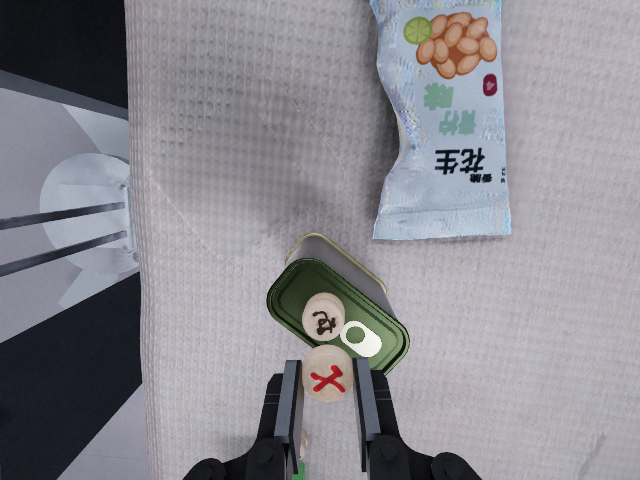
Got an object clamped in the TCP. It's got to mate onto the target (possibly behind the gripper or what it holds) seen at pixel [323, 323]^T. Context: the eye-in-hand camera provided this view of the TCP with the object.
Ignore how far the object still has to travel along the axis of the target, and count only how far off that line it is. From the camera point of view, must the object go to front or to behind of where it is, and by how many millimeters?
To front, 6 mm
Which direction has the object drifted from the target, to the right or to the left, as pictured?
It has drifted to the right.
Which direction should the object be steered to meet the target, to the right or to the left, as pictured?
It should be steered to the left.
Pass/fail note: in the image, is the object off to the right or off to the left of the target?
Off to the right
